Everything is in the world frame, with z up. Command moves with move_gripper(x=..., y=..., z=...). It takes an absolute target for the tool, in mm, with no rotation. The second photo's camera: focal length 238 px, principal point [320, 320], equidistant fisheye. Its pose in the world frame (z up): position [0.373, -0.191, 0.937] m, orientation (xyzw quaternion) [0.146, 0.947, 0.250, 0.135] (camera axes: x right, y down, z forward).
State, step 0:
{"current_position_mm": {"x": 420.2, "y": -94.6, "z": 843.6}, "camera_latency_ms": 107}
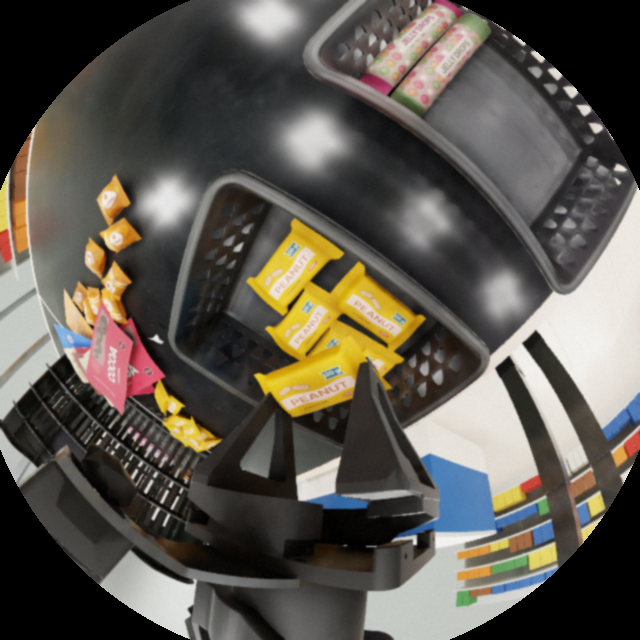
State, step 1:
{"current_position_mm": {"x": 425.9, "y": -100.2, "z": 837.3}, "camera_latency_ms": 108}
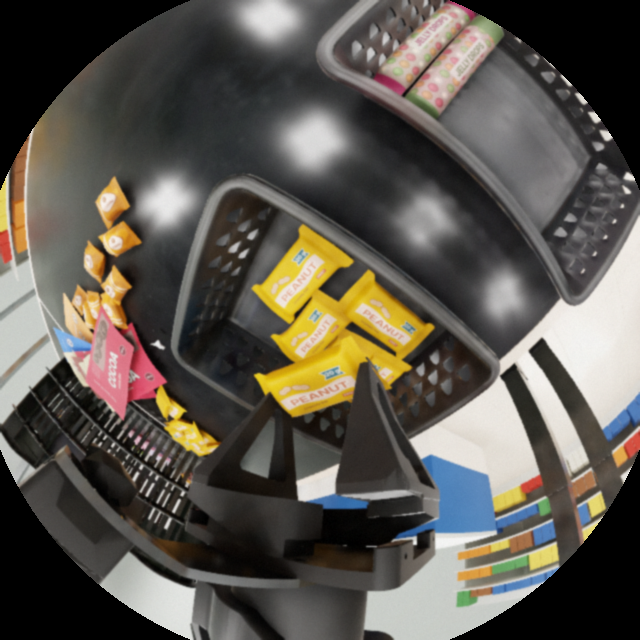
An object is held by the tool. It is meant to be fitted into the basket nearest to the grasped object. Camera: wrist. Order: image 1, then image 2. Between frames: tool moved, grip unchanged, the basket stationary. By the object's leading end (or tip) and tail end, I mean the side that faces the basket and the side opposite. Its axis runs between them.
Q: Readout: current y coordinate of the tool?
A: -100.2
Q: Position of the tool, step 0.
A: {"x": 420.2, "y": -94.6, "z": 843.6}
